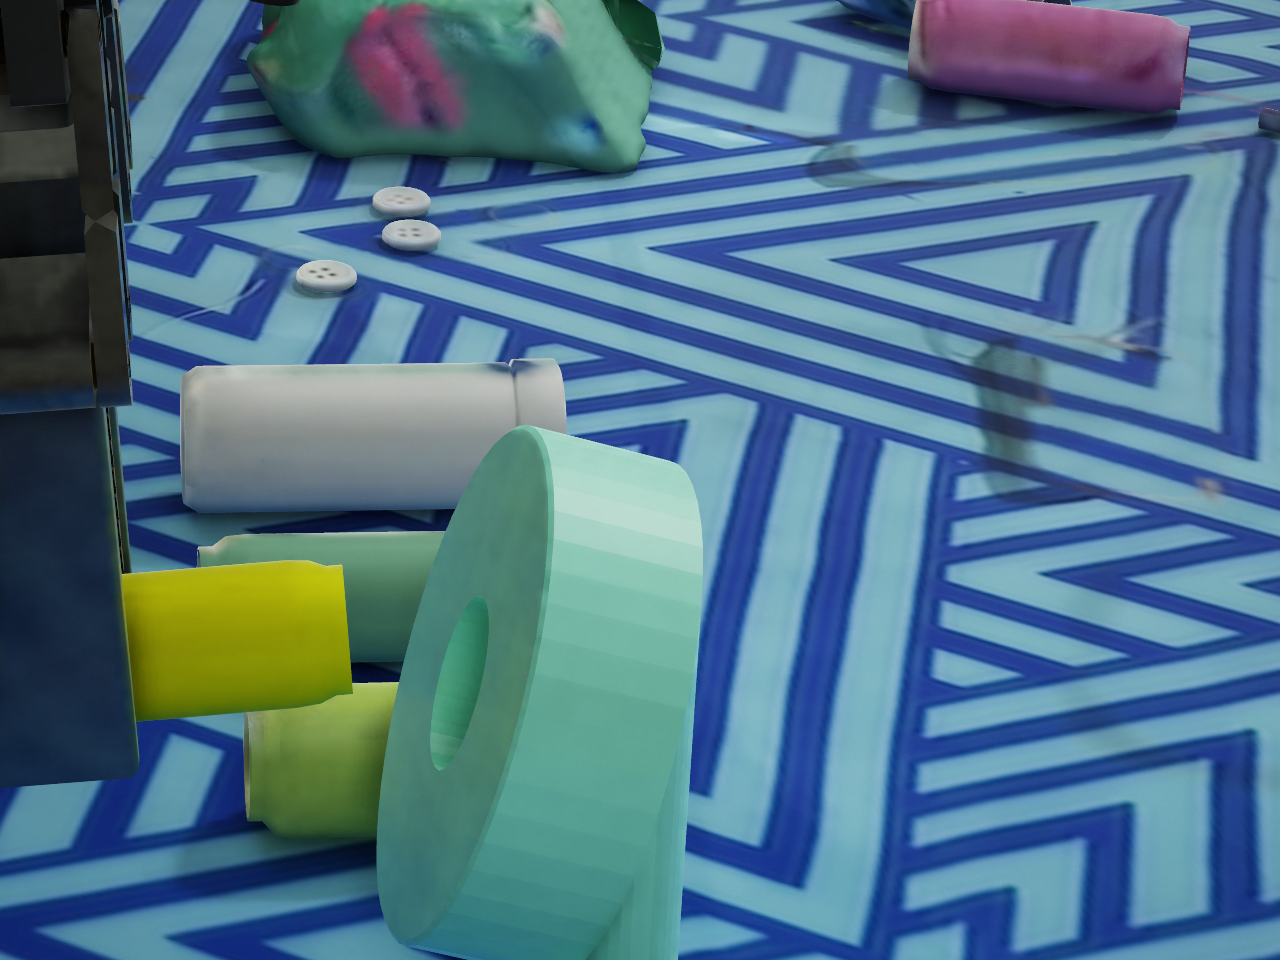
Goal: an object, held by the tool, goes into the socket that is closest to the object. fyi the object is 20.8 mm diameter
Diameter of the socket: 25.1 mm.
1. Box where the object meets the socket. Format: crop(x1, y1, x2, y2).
crop(30, 410, 580, 960)
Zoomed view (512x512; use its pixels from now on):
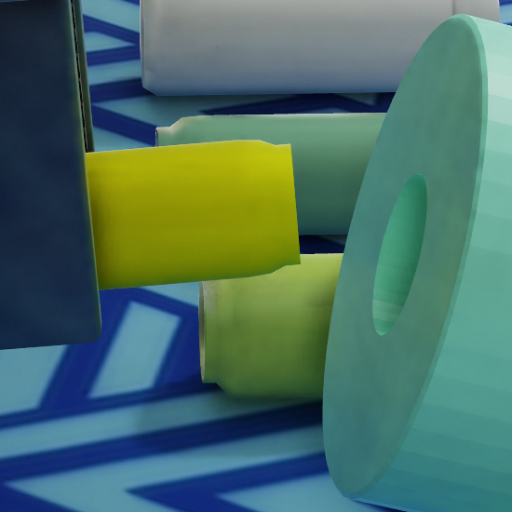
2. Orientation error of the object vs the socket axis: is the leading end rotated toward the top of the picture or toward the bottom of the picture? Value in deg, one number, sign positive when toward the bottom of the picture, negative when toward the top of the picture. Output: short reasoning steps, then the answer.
Leading end at x=295, y=204
20 mm back along its center line: x=163, y=215
If it were straight, that would be at x=168, y=173
The difference has a component of 41.8 px toward the bottom of the picture
At about 6.66 px/mm, that's 41.8 / 6.66 = 6.3 mm
Its rear end leans asin(6.3 / 20) = 18° that way, so its leading end points toward the top of the picture
Answer: -18
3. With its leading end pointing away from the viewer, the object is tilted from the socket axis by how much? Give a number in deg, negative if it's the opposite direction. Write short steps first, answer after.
If it were straight, the object would be seen about 78° from end-on
It's seen about 90° from end-on
Its rear end leans 90 - 78 = 12° away from the viewer, so its leading end points toward the viewer
Answer: -12
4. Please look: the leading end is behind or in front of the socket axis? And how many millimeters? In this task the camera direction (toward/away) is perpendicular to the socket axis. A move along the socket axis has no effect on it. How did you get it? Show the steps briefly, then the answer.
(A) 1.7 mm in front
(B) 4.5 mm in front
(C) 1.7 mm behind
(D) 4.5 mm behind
Leading end at x=295, y=204, socket at x=399, y=254
Gap along the axis ≈ 16.4 mm
Pushed straight in, it lands at x=398, y=228
Its miss has a component of 7.0 px away from the viewer
Scale that way ≈ 1.56 px/mm
Offset = 7.0 / 1.56 = 4.5 mm
Answer: D
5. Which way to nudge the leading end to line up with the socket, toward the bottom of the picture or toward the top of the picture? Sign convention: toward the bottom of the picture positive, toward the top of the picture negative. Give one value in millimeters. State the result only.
3.7
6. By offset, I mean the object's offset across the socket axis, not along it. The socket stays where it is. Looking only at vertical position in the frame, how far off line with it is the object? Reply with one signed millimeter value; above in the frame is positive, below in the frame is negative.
+3.7 mm
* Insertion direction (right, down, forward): [0.93, 0.24, 0.26]
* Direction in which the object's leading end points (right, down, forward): [0.99, -0.08, 0.07]
